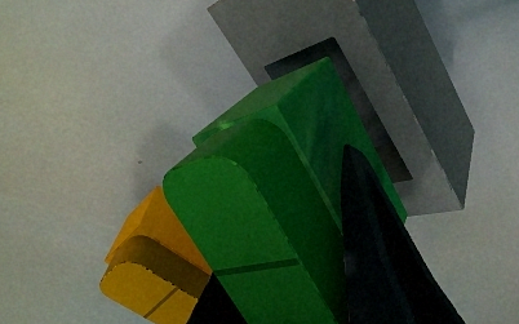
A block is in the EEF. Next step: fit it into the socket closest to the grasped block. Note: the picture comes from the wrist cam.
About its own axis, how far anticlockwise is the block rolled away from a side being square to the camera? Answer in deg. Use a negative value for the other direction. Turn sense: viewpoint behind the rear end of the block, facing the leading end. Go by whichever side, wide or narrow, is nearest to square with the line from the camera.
-34
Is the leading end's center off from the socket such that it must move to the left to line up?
Yes
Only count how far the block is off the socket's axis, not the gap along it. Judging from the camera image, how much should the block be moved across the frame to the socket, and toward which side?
2 mm toward the left
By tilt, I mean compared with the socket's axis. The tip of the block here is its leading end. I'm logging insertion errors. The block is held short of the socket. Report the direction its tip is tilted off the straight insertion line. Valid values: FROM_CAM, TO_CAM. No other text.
FROM_CAM
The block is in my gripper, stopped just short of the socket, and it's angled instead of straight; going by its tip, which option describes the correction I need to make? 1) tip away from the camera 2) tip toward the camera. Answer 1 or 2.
2
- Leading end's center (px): x=331, y=151
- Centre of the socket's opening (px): x=339, y=123
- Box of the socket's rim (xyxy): [263, 35, 413, 191]
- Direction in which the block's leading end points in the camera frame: [0.37, -0.43, 0.82]
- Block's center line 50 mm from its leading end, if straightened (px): x=269, y=268
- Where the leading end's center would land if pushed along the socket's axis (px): x=344, y=126
